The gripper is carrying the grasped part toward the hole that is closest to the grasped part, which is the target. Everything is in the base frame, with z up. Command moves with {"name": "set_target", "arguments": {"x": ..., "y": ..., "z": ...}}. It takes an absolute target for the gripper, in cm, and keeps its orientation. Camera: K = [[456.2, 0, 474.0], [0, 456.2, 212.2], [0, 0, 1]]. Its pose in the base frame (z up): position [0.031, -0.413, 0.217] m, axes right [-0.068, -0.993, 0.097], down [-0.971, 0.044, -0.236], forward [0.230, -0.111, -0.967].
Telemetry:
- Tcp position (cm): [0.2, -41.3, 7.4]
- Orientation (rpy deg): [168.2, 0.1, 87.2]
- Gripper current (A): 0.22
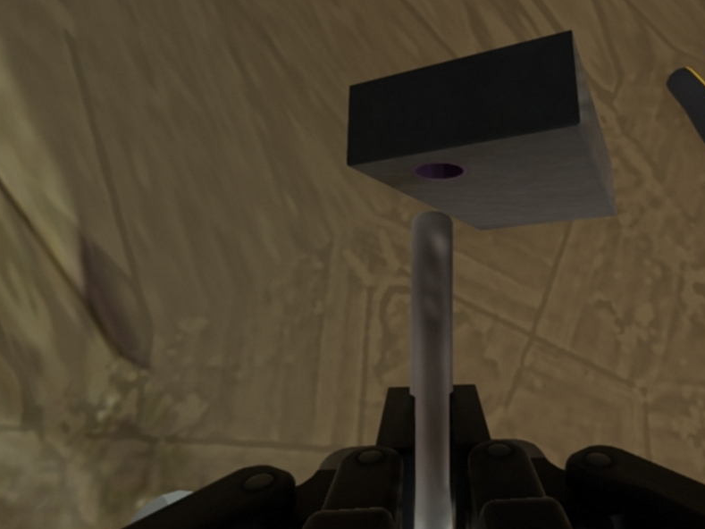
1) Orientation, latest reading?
[168.2, 0.1, 87.2]
